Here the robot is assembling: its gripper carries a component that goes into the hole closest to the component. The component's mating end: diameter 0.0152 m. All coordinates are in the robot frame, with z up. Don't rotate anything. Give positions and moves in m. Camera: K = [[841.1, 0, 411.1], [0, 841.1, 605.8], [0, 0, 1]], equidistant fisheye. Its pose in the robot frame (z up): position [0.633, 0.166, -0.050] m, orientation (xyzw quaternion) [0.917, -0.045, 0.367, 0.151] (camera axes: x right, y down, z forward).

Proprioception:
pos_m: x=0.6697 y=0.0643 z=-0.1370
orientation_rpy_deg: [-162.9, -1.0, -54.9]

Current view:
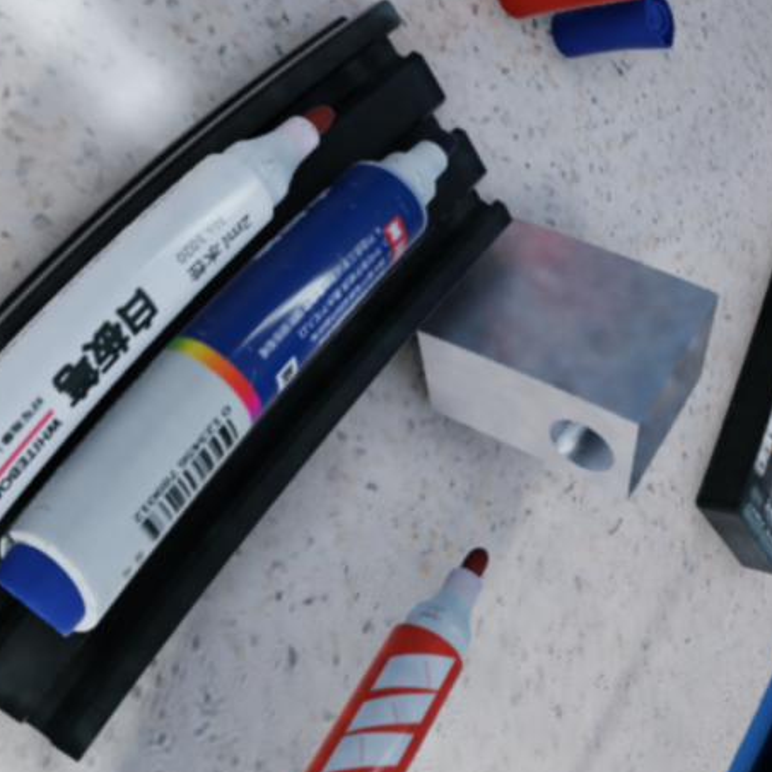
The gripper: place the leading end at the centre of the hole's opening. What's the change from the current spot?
x=0.0278 y=0.0198 z=0.0027
